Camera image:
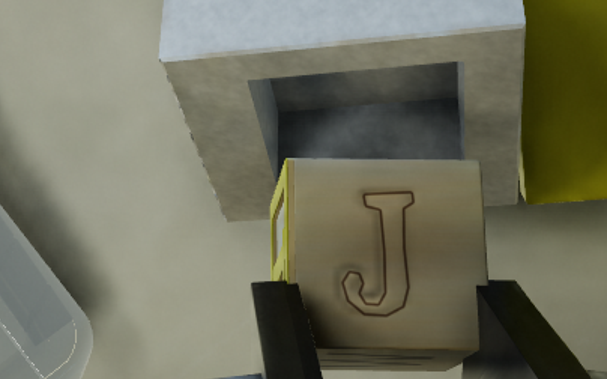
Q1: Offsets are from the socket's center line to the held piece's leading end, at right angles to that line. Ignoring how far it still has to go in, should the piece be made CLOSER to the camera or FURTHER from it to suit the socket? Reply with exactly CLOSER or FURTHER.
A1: FURTHER

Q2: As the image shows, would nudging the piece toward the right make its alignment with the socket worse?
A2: Yes

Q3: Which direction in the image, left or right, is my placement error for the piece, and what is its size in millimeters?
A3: Right, 0.7 mm

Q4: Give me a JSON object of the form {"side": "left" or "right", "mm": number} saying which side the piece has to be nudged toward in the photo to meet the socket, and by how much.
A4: {"side": "left", "mm": 0.7}

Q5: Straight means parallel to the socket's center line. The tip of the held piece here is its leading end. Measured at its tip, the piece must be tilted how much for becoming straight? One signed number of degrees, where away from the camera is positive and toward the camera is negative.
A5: +15°

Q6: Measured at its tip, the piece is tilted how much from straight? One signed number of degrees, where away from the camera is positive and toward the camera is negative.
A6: -15°
